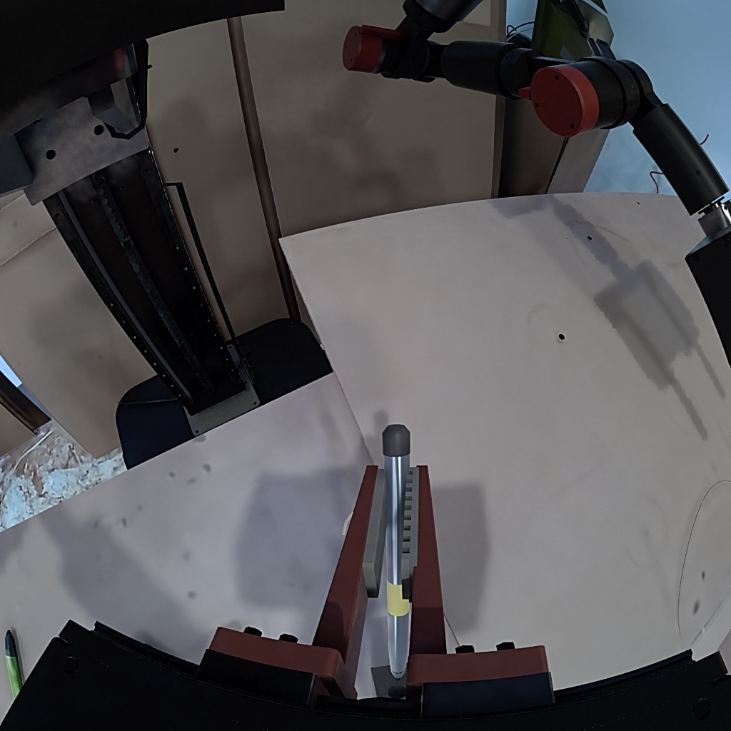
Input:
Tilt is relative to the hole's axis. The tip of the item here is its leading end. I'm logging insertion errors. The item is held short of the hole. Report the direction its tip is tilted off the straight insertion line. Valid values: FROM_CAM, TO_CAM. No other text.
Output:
FROM_CAM
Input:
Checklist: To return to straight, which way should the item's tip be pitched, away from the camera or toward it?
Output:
The tip should be pitched 5° toward the camera.
